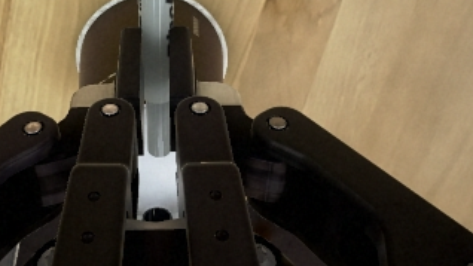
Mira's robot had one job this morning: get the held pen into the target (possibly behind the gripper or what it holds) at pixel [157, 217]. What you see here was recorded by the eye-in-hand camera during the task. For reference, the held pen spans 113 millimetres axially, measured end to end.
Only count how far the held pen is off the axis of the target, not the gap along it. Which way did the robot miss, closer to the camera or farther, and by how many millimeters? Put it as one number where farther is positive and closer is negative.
-4 mm
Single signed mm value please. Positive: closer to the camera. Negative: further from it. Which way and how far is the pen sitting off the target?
4
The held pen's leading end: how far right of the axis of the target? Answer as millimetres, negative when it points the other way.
2
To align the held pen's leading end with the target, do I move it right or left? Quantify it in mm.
Left, 2 mm
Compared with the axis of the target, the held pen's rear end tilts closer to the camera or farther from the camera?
Closer
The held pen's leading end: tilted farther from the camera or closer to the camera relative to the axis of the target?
Farther
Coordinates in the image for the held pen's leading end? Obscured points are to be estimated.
(159, 148)
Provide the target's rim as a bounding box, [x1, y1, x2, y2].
[144, 208, 169, 226]
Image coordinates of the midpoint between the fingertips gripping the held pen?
(157, 52)
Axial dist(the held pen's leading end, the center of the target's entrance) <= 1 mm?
No
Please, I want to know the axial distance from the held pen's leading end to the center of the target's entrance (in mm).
35 mm
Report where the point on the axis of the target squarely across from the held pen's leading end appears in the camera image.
(154, 142)
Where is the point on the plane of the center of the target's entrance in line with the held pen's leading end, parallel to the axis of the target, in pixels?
(162, 224)
